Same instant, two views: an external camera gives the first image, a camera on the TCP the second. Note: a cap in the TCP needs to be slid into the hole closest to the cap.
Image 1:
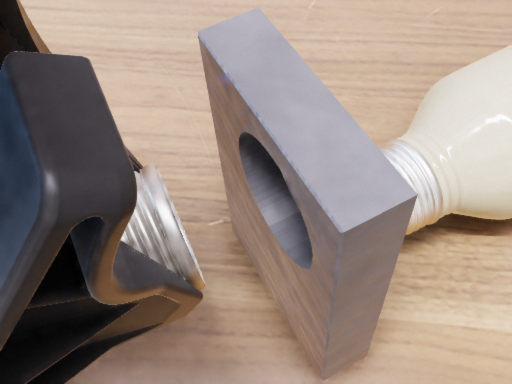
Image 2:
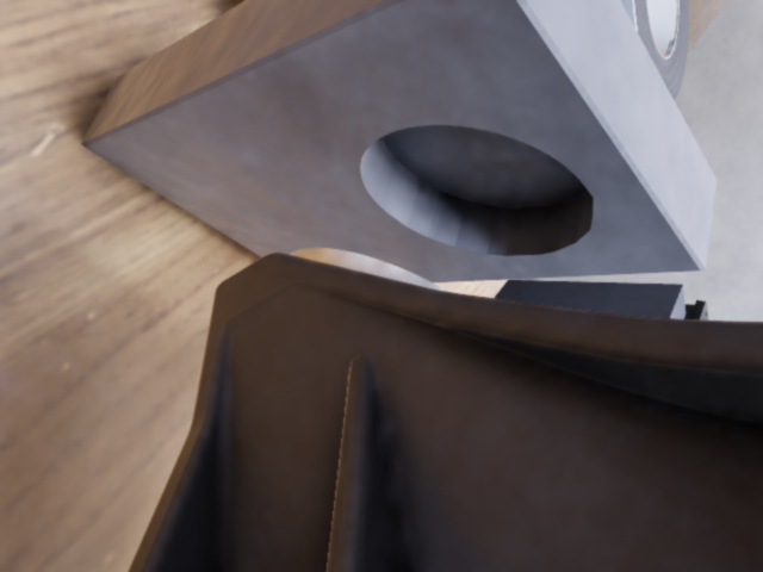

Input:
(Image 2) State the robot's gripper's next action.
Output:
Swing the cap's tail end 7 degrees to the right, pivoting on its leading end. Shift the cap 7.9 mm to the right and 3.9 mm further from the camera. Then push it straight in.
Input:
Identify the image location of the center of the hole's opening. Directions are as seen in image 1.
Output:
[273, 201]
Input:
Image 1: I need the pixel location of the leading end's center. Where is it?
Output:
[180, 225]
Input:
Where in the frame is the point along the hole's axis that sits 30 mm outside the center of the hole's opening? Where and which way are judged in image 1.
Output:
[181, 246]
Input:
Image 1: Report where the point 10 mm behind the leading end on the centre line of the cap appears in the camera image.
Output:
[148, 238]
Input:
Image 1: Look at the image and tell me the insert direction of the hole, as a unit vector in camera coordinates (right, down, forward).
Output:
[0.88, -0.42, 0.22]
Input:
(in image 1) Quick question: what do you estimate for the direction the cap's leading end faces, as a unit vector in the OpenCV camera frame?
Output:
[0.92, -0.38, 0.11]
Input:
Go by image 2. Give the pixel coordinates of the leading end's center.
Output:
[393, 313]
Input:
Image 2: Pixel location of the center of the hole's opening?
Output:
[472, 200]
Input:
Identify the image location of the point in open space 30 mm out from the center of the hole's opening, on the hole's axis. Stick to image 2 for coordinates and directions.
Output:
[431, 348]
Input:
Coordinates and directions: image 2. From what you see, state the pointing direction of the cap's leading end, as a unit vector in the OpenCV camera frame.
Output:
[0.39, -0.85, 0.35]
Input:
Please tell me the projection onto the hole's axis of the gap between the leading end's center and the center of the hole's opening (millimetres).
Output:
27.0
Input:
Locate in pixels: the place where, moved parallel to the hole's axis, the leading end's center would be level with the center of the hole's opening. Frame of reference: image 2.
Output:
[434, 178]
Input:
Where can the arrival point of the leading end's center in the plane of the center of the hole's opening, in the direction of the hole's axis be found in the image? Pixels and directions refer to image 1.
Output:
[260, 187]
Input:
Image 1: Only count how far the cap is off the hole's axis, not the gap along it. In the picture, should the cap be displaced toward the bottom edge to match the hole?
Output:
Yes
